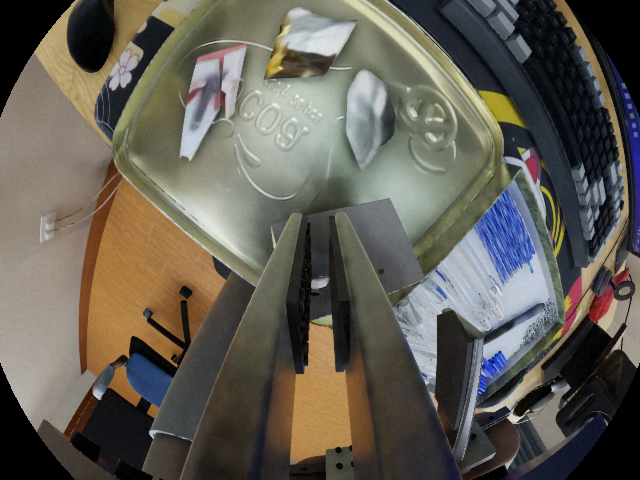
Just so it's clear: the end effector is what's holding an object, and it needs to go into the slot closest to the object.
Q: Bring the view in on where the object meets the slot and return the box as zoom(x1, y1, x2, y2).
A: zoom(260, 240, 360, 340)
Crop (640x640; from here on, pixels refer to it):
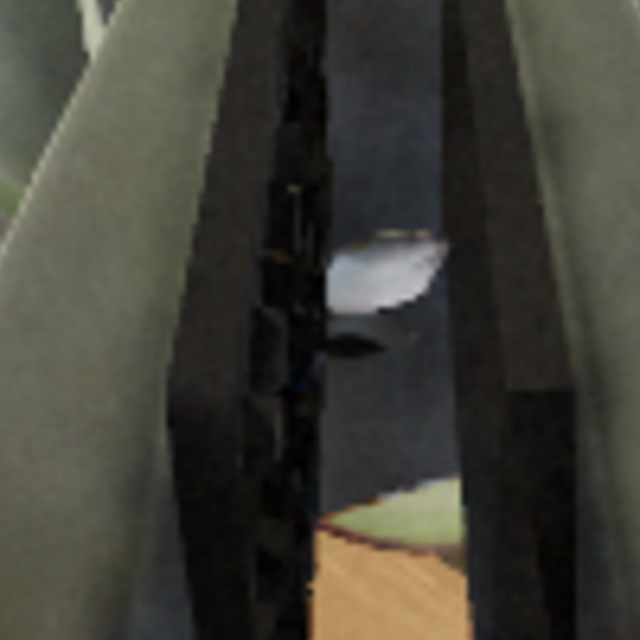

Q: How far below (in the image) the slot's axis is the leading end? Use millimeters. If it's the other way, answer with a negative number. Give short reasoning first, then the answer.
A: Leading end at [363, 299], slot at [356, 334]
Gap along the axis ≈ 3.7 mm
Pushed straight in, it lands at [356, 309]
Its miss has a component of 25.4 px toward the top of the picture
Scale that way ≈ 14.36 px/mm
Offset = 25.4 / 14.36 = 1.8 mm
=> -1.8

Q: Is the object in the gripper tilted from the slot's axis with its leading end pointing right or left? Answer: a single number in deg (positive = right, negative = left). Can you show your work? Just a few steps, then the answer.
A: Leading end at [363, 299]
10 mm back along its center line: [381, 268]
If it were straight, that would be at [384, 269]
The difference has a component of 3.0 px left
At about 16.63 px/mm, that's 3.0 / 16.63 = 0.2 mm
Its rear end leans asin(0.2 / 10) = 1° that way, so its leading end points right
=> +1
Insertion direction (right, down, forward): [-0.14, 0.37, 0.92]
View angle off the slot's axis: 11 degrees
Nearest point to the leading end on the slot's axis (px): [363, 325]
